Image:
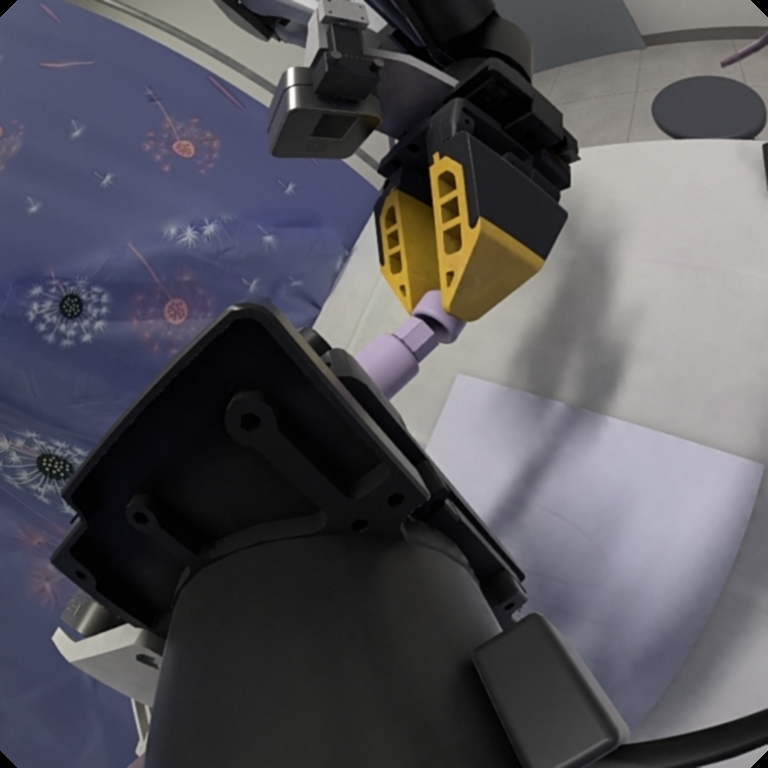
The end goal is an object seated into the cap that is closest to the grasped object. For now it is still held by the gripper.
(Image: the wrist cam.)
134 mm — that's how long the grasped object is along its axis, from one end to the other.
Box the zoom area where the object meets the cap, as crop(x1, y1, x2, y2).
crop(340, 290, 470, 420)
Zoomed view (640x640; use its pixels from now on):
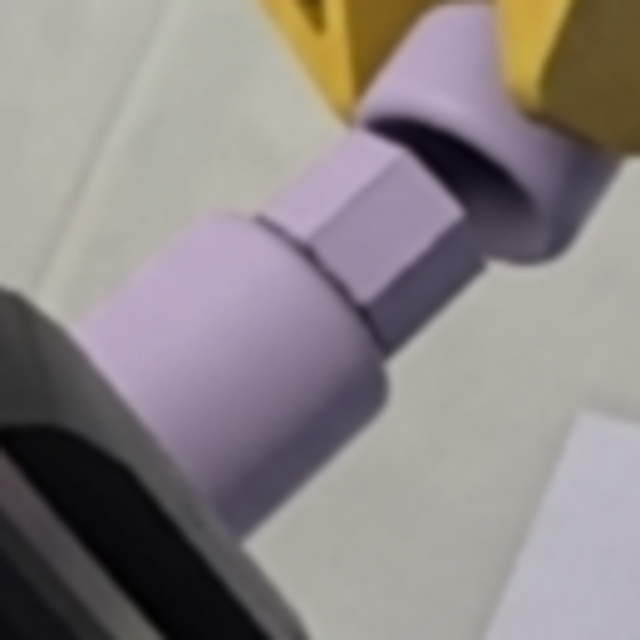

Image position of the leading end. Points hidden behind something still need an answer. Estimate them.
[413, 206]

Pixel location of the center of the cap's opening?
[455, 190]

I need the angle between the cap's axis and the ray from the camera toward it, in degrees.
64.7°

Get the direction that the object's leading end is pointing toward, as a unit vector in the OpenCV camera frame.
[0.72, -0.67, 0.18]

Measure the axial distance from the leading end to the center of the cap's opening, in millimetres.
4 mm

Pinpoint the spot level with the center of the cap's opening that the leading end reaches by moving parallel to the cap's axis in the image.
[436, 173]

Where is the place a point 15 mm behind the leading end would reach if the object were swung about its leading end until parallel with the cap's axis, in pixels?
[315, 348]

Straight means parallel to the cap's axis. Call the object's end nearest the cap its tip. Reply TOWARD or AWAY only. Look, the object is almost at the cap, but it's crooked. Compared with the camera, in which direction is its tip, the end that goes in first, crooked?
TOWARD

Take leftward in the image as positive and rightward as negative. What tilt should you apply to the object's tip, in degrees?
12.4°

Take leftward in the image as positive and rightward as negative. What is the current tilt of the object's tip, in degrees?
-12.4°
